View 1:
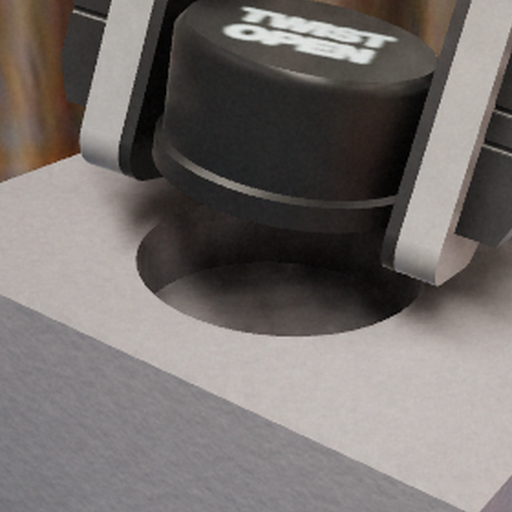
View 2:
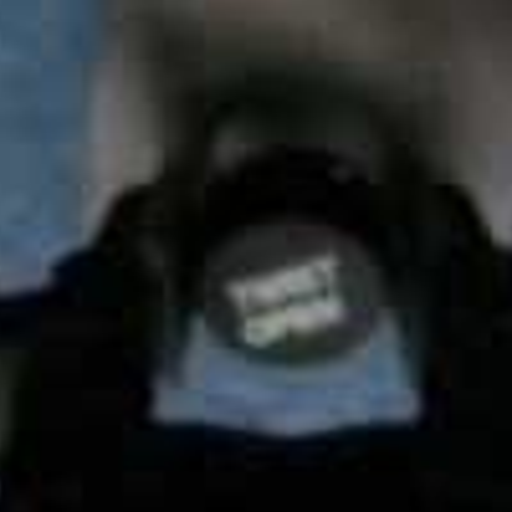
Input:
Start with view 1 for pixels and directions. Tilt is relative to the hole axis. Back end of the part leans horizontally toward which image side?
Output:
Right
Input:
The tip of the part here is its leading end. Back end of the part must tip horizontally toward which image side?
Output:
Left
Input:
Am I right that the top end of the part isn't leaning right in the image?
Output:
No
